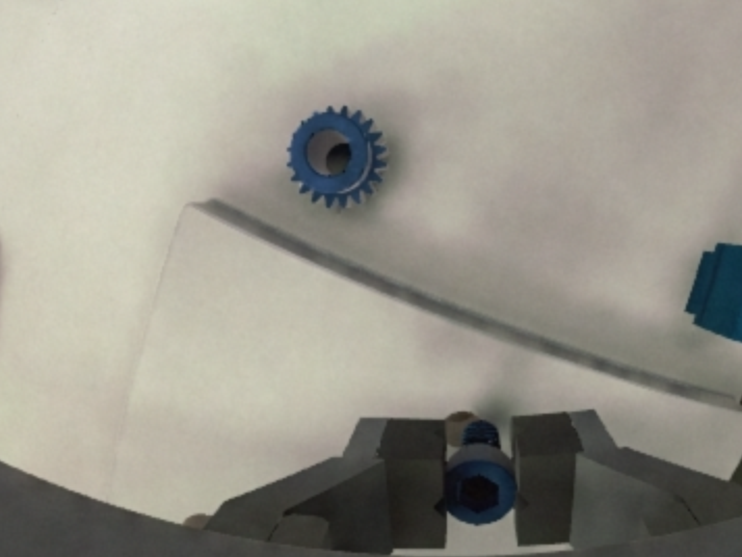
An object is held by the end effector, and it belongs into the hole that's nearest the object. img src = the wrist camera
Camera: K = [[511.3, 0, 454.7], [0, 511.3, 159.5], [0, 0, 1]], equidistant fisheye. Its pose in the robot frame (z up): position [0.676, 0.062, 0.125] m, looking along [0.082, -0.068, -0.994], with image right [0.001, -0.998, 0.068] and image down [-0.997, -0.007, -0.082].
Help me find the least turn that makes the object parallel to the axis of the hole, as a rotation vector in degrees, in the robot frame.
[7, -6, 0]
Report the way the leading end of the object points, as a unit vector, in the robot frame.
[-0.10, -0.12, -0.99]
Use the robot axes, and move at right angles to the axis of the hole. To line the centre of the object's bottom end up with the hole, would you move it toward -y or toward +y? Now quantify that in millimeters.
3.7 mm +y
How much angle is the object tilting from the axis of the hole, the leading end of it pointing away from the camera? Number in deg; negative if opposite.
7.0
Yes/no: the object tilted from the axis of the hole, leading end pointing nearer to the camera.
No
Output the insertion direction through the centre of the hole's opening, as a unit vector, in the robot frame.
[0.00, 0.00, -1.00]
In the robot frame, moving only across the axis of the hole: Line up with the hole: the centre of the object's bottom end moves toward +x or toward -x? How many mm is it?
0.1 mm +x
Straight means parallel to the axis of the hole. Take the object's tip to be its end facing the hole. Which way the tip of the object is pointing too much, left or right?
It points too much to the right.
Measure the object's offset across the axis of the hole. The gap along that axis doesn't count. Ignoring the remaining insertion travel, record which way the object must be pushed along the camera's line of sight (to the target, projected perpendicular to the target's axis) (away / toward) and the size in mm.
Toward, 0.8 mm
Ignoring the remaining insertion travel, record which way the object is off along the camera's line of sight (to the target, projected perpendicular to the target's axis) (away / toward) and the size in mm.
Away, 0.8 mm
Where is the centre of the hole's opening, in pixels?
(462, 429)
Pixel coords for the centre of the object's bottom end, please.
(480, 436)
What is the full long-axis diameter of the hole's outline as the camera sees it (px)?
42
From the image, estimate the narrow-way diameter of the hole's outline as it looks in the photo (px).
36
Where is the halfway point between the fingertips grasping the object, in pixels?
(478, 448)
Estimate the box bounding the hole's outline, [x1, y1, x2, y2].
[441, 411, 482, 447]
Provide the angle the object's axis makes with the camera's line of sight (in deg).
20.6
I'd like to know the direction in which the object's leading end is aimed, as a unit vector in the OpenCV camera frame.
[0.06, 0.18, 0.98]
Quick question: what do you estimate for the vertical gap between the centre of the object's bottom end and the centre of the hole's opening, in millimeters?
3.4
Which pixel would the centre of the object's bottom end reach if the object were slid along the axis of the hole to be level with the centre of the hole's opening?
(479, 429)
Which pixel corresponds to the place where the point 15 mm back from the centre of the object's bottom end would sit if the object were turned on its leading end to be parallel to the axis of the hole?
(490, 469)
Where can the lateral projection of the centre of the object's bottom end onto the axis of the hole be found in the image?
(463, 436)
